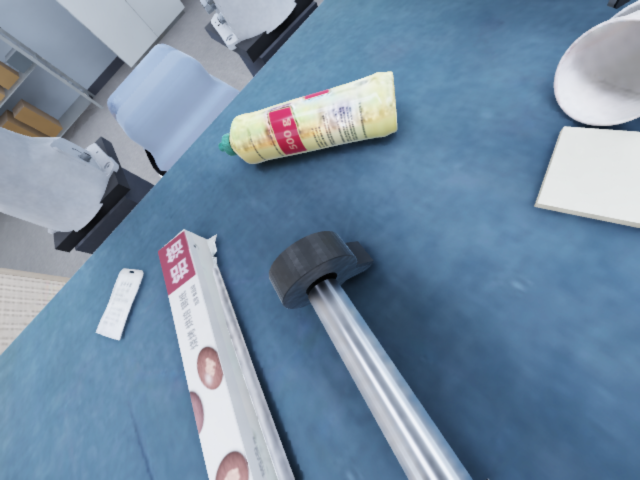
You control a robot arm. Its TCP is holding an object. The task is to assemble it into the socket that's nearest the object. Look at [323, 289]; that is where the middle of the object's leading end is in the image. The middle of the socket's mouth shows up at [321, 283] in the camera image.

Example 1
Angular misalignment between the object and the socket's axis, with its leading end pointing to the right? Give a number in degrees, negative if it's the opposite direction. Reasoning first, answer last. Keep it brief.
Leading end at [323, 289]
50 mm back along its center line: [356, 344]
If it were straight, that would be at [358, 345]
The difference has a component of 0.6 px to the left
At about 1.39 px/mm, that's 0.6 / 1.39 = 0.4 mm
Its rear end leans asin(0.4 / 50) = 0° that way
Answer: 0
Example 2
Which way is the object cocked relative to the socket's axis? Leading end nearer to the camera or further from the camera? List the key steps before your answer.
If it were straight, the object would be seen about 72° from end-on
It's seen about 63° from end-on
Its rear end leans 72 - 63 = 9° nearer to the camera, so its leading end points further from the camera
Answer: further
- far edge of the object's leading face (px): [327, 295]
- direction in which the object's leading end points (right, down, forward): [-0.47, -0.65, 0.60]
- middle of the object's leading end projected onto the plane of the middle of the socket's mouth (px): [320, 286]
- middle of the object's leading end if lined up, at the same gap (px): [324, 287]
